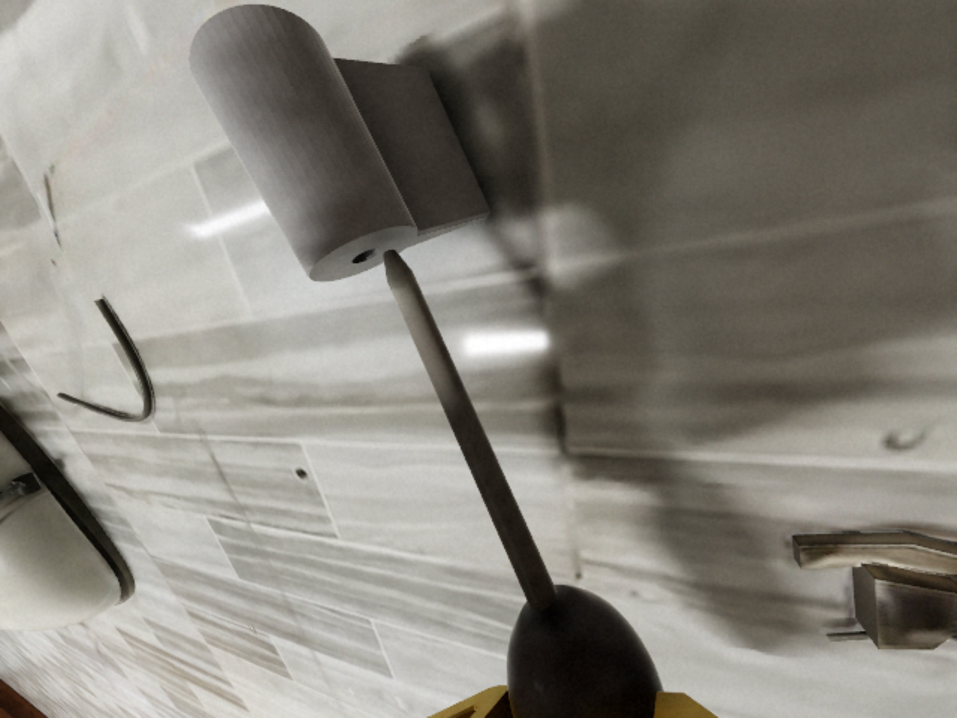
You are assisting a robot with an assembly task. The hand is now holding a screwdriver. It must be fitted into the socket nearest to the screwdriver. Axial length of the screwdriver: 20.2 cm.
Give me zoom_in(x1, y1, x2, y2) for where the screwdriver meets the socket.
zoom_in(310, 180, 460, 330)
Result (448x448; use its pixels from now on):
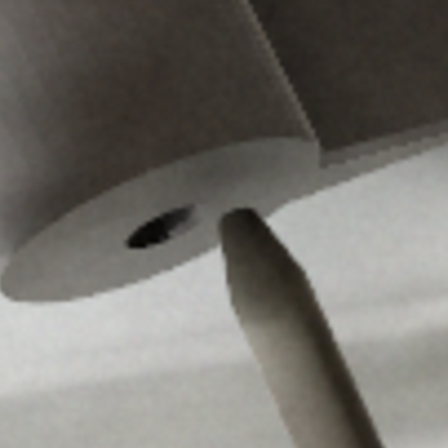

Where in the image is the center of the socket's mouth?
[169, 226]

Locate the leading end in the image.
[237, 219]

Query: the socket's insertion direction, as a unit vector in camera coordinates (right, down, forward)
[-0.44, -0.88, -0.17]

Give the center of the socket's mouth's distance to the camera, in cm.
8.3 cm

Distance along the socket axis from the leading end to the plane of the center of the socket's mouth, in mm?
3 mm

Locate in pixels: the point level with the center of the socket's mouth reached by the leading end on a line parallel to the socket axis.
[219, 184]

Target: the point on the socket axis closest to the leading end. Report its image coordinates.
[186, 259]

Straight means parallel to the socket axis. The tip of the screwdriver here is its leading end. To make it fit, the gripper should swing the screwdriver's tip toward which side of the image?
Left

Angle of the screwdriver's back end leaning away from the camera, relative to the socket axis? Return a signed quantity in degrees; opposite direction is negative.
-15

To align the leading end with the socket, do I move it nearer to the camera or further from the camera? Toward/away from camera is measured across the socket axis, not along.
Further
